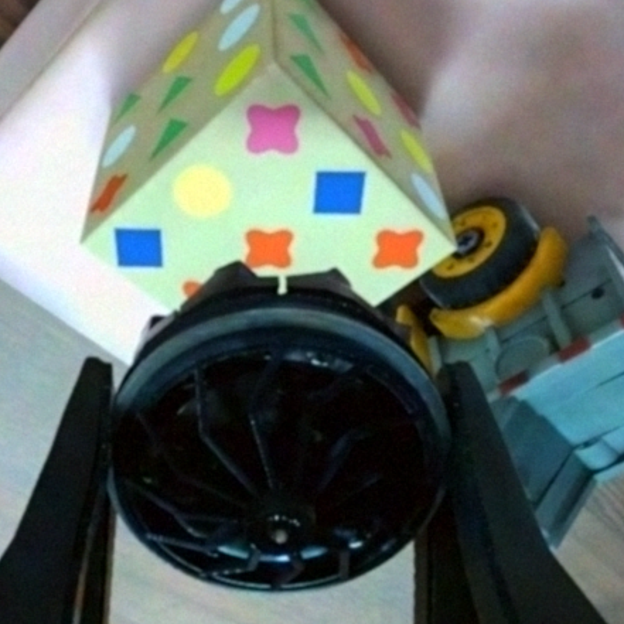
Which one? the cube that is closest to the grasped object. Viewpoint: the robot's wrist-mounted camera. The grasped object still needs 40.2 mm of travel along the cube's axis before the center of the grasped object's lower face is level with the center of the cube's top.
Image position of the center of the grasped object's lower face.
(275, 386)
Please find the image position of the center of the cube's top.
(268, 249)
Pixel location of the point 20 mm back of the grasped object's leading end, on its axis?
(279, 456)
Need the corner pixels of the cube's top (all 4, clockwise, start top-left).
(75, 248), (275, 57), (460, 250), (263, 386)
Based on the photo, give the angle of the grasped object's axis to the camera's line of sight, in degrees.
32
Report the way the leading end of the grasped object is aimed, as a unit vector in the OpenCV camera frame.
[0.00, -0.55, 0.84]
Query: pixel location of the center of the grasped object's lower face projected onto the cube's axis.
(272, 388)
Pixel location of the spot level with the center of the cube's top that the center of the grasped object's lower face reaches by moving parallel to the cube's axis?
(270, 248)
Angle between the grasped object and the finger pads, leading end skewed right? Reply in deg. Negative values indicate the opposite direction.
1
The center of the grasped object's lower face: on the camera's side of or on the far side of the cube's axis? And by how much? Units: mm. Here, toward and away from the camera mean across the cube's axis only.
0 mm
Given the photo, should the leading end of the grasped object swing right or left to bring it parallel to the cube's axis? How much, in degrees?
1 degree right
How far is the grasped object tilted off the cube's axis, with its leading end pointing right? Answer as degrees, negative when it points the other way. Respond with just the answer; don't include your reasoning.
-1
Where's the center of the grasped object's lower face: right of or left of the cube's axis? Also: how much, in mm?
0 mm
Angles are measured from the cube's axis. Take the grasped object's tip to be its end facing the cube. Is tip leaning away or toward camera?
away
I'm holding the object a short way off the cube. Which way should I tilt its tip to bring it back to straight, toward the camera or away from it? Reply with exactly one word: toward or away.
toward
